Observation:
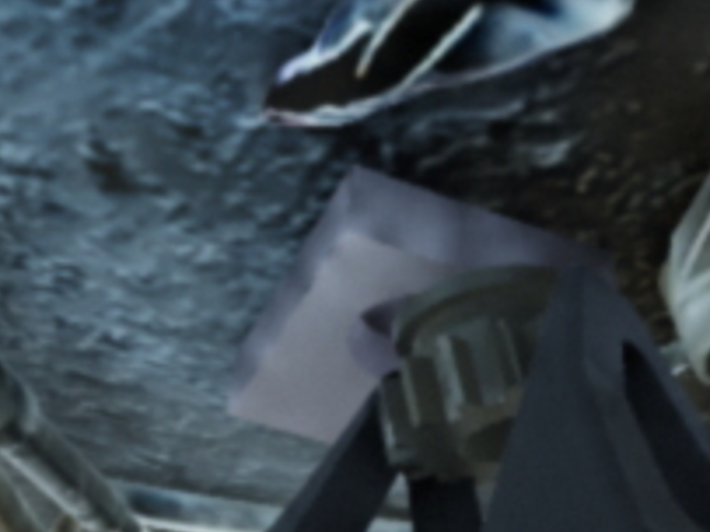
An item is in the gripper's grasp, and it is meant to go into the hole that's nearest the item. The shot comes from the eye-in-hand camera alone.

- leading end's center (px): (484, 315)
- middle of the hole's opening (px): (432, 345)
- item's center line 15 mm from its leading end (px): (507, 397)
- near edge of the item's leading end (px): (490, 266)
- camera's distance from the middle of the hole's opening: 19.4 cm
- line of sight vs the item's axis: 62 degrees
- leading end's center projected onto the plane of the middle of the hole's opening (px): (484, 268)
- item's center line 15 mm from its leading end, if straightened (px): (486, 392)

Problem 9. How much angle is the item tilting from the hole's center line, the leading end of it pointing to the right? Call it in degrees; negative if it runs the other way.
-12

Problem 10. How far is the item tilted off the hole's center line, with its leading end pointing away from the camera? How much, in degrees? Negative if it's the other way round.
-9

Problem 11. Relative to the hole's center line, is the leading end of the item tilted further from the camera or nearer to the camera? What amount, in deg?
nearer, 9 degrees

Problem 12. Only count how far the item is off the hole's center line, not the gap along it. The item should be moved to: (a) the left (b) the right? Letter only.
a

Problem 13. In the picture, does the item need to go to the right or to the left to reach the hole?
It needs to go to the left.

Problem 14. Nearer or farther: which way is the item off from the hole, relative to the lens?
Nearer

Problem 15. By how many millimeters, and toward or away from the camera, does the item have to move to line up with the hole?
22 mm away from the camera.
